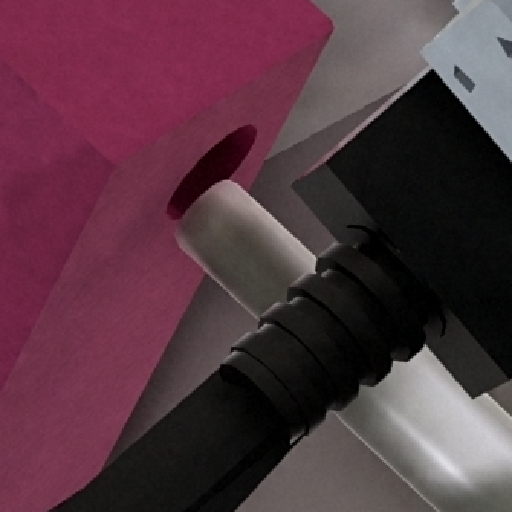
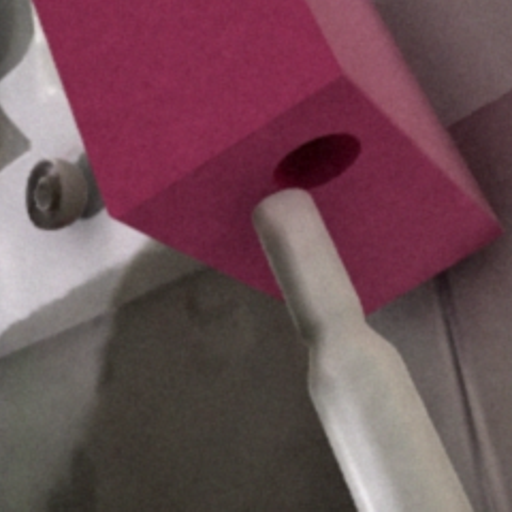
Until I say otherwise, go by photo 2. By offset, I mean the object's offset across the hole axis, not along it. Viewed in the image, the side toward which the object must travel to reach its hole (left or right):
Right

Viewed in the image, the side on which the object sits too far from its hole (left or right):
Left

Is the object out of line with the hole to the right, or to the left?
left
